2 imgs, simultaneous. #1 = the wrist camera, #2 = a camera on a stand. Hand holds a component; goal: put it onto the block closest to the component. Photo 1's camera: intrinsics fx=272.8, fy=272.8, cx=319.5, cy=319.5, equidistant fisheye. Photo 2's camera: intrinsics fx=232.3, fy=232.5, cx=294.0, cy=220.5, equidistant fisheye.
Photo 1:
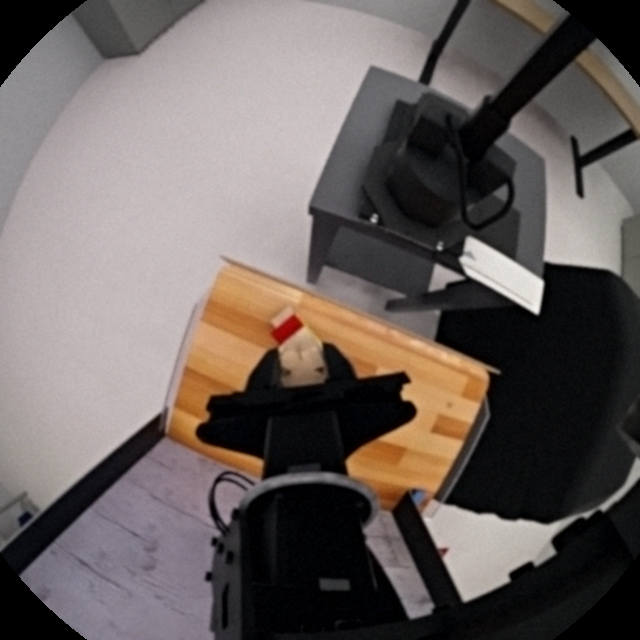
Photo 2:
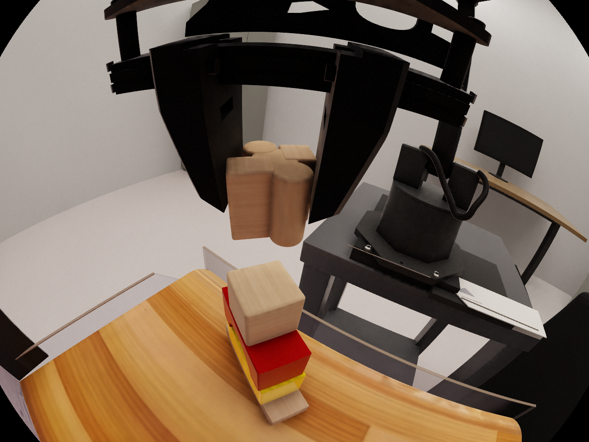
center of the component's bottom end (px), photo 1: (302, 357)
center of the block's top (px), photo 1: (302, 351)
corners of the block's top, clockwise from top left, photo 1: (277, 349), (304, 326), (327, 353), (300, 376)
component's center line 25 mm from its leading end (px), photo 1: (302, 370)
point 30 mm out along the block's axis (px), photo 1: (302, 356)
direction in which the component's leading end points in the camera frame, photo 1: [-0.06, -0.18, 0.98]
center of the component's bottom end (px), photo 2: (270, 219)
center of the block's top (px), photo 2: (264, 283)
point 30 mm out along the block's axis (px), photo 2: (269, 229)
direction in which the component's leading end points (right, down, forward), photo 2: [-0.10, 0.76, 0.65]
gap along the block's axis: 34.4 mm
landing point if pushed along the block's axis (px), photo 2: (264, 283)
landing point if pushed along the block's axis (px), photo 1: (302, 351)

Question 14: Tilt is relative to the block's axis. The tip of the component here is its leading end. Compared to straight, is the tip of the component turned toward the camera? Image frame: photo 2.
No

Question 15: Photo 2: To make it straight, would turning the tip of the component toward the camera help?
Yes
